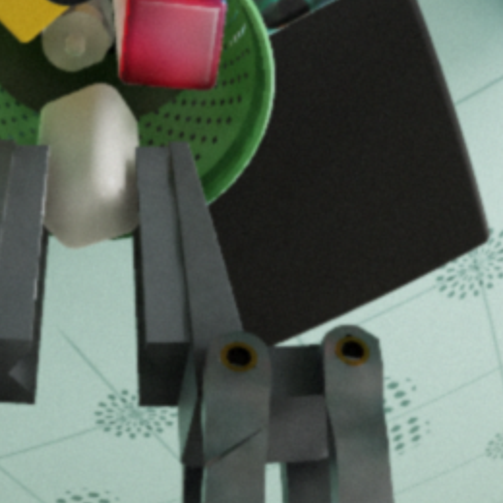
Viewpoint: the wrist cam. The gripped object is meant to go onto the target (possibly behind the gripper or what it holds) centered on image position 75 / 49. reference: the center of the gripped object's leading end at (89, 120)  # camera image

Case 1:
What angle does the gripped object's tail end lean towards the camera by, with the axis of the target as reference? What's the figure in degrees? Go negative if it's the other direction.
-13
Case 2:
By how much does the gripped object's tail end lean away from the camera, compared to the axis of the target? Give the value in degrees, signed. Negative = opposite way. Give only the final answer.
13
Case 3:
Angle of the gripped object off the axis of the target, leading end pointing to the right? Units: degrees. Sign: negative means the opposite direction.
-1
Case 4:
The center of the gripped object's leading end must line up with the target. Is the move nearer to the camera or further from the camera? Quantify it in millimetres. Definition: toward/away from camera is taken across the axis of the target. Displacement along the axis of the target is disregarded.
3.8 mm nearer
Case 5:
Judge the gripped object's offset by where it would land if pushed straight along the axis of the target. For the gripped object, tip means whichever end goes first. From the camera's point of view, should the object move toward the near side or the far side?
Toward the near side.
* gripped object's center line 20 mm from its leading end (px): (88, 176)
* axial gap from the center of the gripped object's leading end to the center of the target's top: 37.0 mm
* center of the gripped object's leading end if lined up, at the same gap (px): (71, 106)
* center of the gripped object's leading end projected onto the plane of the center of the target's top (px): (90, 61)
